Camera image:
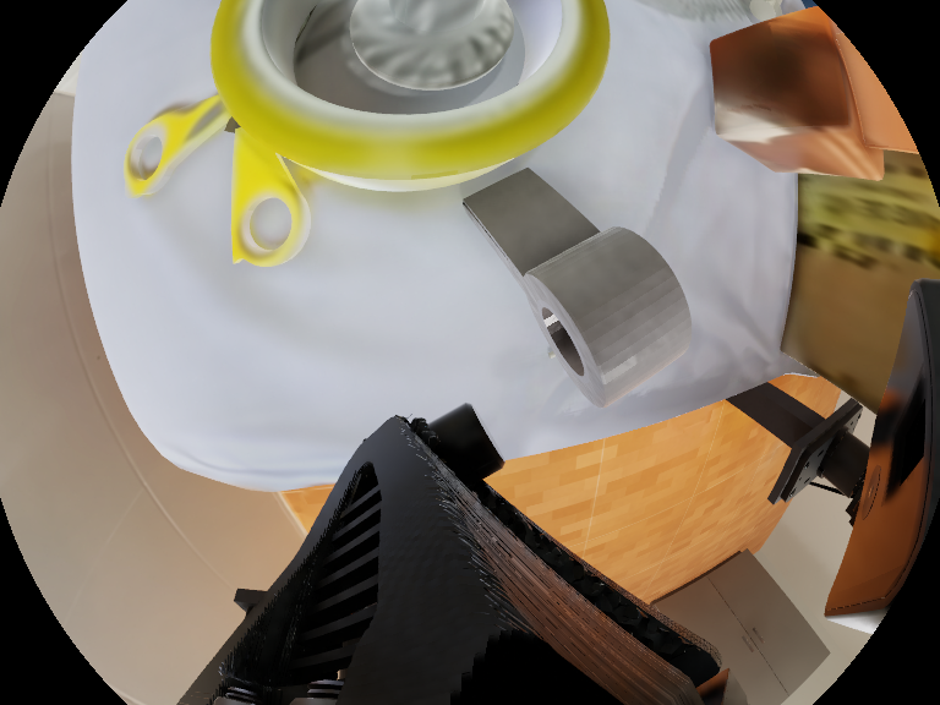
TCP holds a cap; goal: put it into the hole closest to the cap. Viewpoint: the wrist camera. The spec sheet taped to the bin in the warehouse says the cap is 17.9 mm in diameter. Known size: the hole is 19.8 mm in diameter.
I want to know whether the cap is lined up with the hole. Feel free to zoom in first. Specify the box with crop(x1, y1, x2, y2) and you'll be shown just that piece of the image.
crop(390, 210, 670, 490)
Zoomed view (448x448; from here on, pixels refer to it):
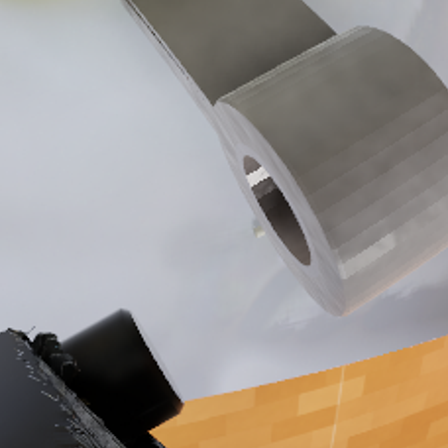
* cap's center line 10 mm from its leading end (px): (98, 389)
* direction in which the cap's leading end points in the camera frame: [0.86, -0.50, 0.02]

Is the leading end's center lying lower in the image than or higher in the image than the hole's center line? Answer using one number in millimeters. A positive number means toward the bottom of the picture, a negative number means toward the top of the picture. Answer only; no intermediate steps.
+10

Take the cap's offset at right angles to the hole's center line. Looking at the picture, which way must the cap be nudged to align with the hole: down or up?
Up

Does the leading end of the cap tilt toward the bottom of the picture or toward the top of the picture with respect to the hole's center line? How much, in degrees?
1° up

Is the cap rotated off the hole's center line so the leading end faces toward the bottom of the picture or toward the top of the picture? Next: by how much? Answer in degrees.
1° up
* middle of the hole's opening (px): (276, 211)

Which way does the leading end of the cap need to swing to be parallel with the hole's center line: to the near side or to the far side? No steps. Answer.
near side

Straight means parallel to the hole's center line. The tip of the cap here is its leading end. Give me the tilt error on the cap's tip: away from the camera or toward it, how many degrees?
Away from the camera, 4°

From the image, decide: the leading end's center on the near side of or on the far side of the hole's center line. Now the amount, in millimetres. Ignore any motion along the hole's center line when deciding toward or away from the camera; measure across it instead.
4 mm to the near side
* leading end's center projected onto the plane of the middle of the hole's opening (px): (314, 264)
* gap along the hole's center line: 27 mm
